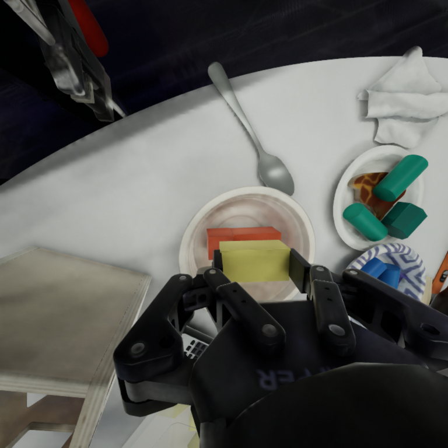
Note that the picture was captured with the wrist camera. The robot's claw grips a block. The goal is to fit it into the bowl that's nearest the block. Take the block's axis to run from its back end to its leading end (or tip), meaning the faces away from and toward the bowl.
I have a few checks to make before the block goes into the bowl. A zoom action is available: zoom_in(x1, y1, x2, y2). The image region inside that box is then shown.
zoom_in(110, 150, 380, 420)
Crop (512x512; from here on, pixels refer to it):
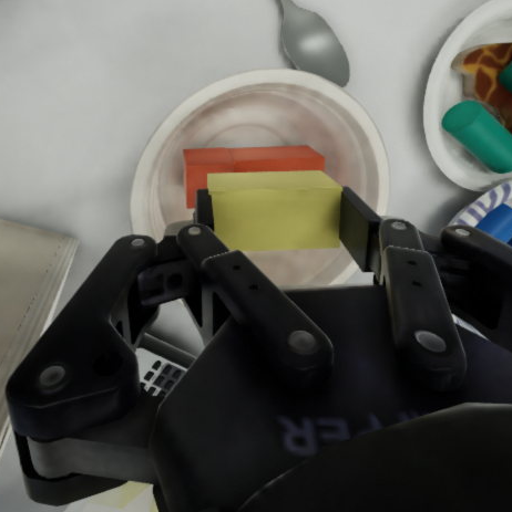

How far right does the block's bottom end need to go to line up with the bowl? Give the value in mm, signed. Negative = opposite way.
+7.3

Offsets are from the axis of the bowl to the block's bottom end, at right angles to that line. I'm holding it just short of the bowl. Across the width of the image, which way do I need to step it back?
To the right.

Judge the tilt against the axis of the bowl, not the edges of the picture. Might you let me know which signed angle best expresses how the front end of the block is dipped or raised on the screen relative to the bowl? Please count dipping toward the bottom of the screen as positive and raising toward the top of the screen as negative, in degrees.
+2°

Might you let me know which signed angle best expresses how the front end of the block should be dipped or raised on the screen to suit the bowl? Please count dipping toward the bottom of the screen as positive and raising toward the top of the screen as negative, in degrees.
-2°

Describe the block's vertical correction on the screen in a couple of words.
Move it down

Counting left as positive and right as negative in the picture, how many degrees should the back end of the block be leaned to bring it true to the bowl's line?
-7°

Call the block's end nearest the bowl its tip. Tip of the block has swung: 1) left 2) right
2

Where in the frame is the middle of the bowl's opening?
x=268, y=205

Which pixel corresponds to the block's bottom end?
x=264, y=198

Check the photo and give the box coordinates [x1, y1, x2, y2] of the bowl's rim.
[145, 83, 378, 311]

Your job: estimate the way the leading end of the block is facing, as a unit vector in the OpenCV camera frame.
[-0.05, -0.18, 0.98]

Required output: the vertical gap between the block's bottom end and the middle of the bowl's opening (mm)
14.3 mm

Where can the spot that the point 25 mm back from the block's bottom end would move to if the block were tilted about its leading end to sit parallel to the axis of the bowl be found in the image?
x=280, y=218

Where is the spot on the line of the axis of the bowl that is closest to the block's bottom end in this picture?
x=276, y=215

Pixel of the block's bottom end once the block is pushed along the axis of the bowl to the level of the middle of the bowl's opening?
x=256, y=189
